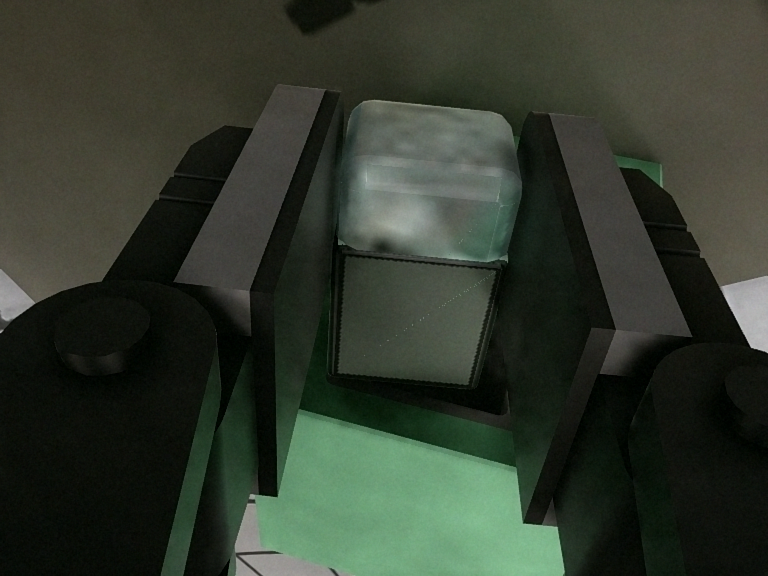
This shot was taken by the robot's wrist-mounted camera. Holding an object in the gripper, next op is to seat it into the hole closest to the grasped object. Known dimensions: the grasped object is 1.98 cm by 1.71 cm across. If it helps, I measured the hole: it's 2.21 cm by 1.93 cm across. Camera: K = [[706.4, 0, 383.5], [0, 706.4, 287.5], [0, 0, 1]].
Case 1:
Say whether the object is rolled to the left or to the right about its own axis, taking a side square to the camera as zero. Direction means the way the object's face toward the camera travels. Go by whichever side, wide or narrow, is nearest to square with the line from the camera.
right
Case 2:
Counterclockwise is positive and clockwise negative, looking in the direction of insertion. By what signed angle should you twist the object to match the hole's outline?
-13°
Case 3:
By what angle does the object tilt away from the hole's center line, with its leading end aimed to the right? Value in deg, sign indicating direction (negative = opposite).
-1
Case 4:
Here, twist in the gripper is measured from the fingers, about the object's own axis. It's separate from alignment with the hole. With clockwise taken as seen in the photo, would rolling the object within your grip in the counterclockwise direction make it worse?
Yes
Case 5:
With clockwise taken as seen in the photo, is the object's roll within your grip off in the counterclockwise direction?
Yes
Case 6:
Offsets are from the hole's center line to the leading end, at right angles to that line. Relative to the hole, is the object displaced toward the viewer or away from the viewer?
Toward the viewer
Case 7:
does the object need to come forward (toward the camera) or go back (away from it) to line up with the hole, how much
back, 2 mm
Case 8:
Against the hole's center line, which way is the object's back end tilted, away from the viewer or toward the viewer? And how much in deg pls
1° away
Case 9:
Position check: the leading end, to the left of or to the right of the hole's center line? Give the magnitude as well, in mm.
5 mm left
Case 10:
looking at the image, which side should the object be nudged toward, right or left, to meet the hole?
right
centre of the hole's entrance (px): [439, 345]
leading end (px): [403, 340]
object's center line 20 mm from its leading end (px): [420, 223]
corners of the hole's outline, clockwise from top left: [383, 284], [525, 317], [506, 417], [344, 375]
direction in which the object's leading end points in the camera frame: [-0.09, 0.75, 0.66]
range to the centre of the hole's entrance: 10.1 cm
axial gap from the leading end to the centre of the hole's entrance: 2 mm
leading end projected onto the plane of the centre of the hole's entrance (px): [402, 350]
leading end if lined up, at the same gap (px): [441, 335]
